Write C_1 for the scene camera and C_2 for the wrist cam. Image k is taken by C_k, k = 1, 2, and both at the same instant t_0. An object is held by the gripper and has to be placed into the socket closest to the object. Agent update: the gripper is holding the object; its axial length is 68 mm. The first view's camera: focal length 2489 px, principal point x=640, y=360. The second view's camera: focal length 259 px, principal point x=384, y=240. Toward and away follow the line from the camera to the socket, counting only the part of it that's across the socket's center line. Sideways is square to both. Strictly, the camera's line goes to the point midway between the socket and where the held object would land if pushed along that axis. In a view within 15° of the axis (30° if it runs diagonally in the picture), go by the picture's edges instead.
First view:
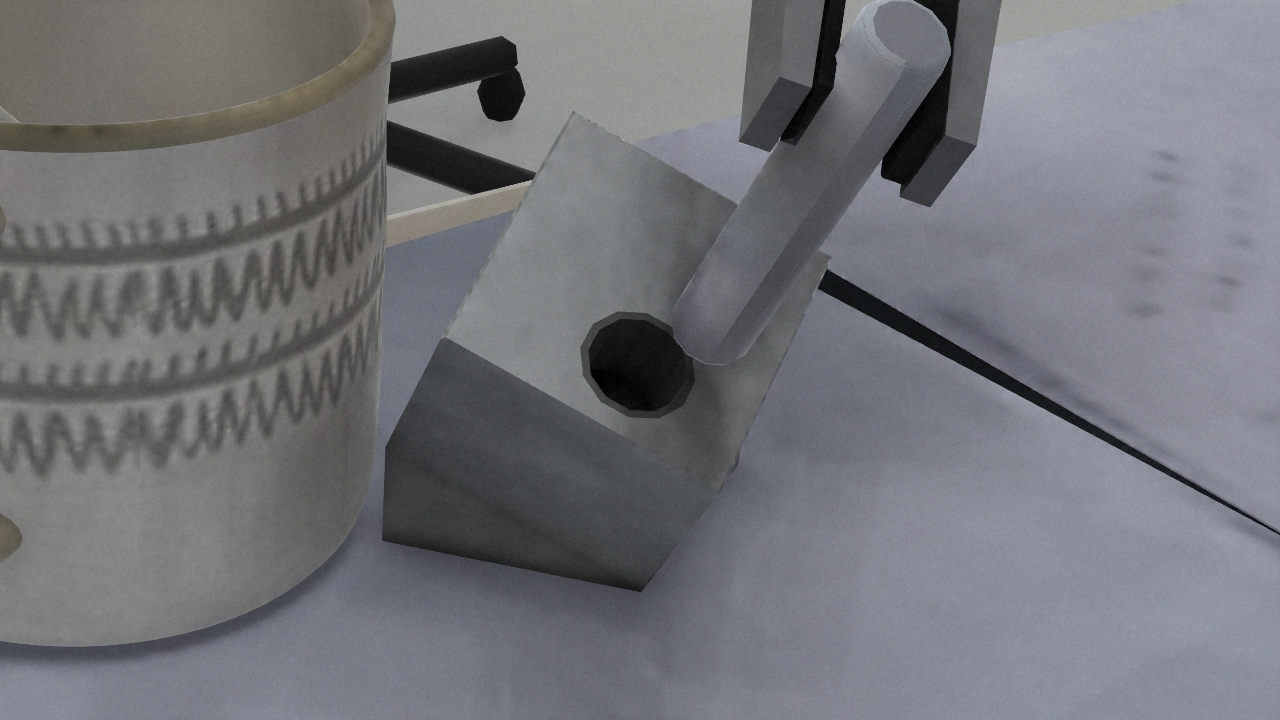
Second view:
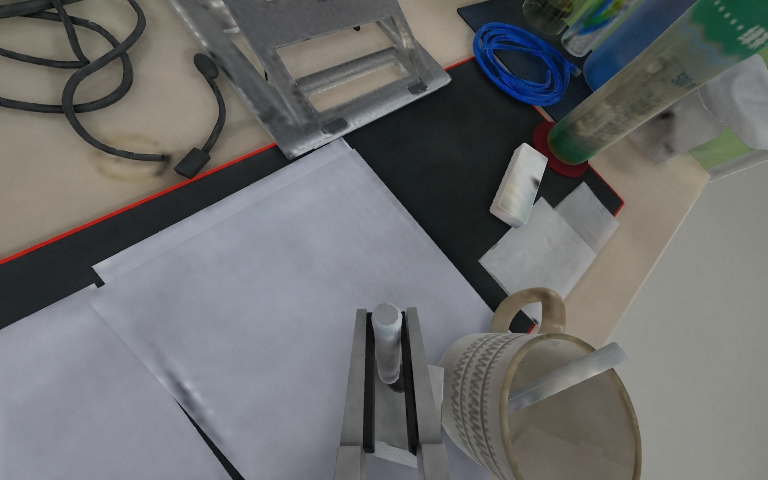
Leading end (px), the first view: x=708, y=332
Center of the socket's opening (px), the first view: x=638, y=364
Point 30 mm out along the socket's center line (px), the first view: x=706, y=263
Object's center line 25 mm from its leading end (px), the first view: x=774, y=232
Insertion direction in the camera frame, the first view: [-0.30, 0.44, 0.85]
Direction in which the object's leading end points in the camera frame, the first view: [-0.32, 0.51, 0.80]
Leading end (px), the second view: x=389, y=373
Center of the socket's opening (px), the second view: x=399, y=377
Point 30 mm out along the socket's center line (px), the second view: x=401, y=354
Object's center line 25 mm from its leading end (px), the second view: x=388, y=356
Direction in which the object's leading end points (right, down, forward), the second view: [0.03, 0.70, 0.71]
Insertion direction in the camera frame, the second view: [0.02, 0.76, 0.65]
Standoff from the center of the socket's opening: 10.8 mm
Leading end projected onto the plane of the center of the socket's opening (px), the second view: x=389, y=381
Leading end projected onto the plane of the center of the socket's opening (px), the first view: x=683, y=367

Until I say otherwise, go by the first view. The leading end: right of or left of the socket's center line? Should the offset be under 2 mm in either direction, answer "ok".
Right

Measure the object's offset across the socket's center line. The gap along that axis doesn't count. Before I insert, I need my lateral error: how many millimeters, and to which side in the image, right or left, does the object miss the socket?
5.5 mm, right

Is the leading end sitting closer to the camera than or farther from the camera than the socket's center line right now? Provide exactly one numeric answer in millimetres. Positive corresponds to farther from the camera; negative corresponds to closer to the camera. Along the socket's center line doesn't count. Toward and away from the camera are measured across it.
+3.9

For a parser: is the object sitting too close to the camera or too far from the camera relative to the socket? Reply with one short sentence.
It is too far from the camera.

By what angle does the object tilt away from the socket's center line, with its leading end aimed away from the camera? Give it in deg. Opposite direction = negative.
-5

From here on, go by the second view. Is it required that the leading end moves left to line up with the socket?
No
